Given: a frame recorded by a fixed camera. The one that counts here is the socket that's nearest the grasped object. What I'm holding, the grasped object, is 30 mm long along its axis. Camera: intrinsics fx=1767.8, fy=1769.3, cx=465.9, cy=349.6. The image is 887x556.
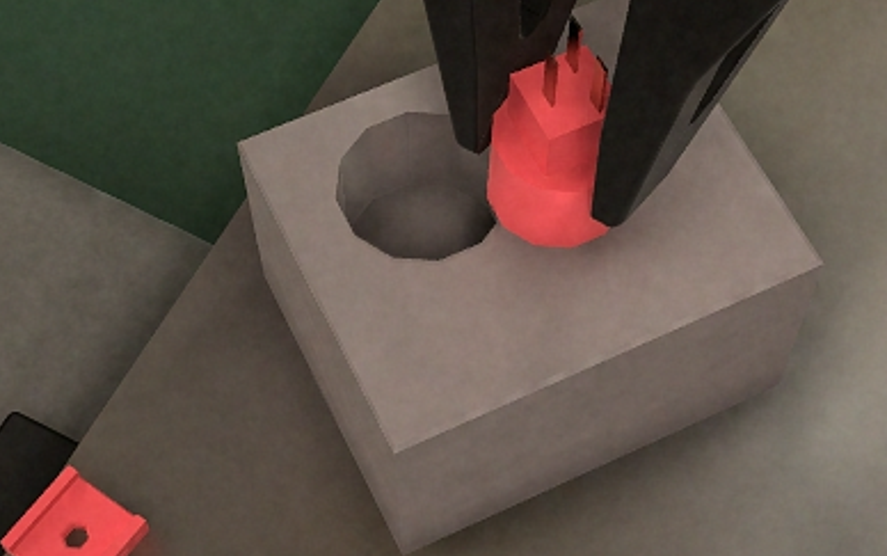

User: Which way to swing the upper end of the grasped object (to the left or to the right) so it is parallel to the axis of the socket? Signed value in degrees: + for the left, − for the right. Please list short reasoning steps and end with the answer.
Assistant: Lower end at (555, 191)
20 mm back along its center line: (566, 99)
If it were straight, that would be at (564, 99)
The difference has a component of 2.6 px to the right
At about 8.76 px/mm, that's 2.6 / 8.76 = 0.3 mm
Its upper end leans asin(0.3 / 20) = 1° that way, so its lower end points to the left
Answer: 1

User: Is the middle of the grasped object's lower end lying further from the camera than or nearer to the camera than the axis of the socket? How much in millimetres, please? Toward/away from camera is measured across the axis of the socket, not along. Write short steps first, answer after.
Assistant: Lower end at (555, 191), socket at (422, 184)
Gap along the axis ≈ 0.4 mm
Pushed straight in, it lands at (555, 192)
Its miss has a component of 4.6 px nearer to the camera
Scale that way ≈ 6.86 px/mm
Offset = 4.6 / 6.86 = 0.7 mm
Answer: Nearer, 0.7 mm

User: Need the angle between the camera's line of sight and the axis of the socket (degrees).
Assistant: 32°

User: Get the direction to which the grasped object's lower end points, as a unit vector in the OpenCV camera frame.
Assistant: [-0.02, 0.45, 0.90]
